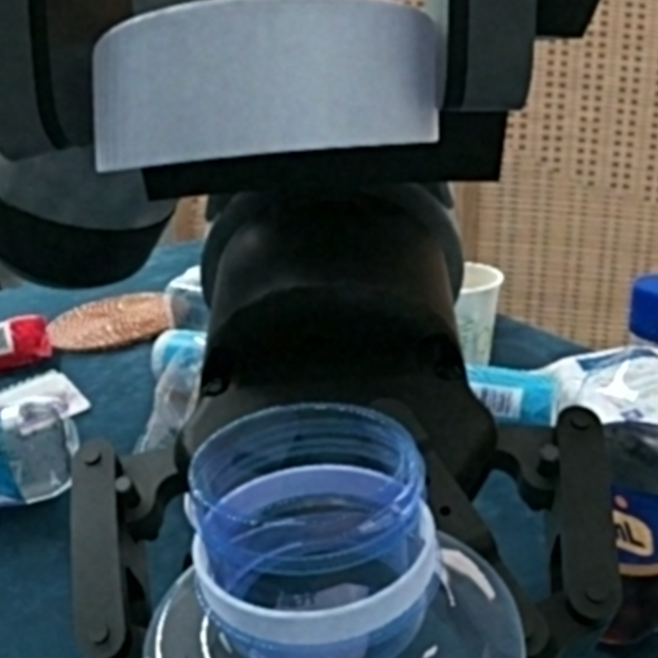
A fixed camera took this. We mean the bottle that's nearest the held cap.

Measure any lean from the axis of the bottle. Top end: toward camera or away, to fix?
toward
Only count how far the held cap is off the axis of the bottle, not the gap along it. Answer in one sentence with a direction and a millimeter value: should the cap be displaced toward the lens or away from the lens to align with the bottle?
It should be displaced 4.9 mm away from the lens.
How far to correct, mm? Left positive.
-0.9 mm
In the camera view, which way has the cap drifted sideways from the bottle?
To the left
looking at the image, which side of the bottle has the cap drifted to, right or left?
left
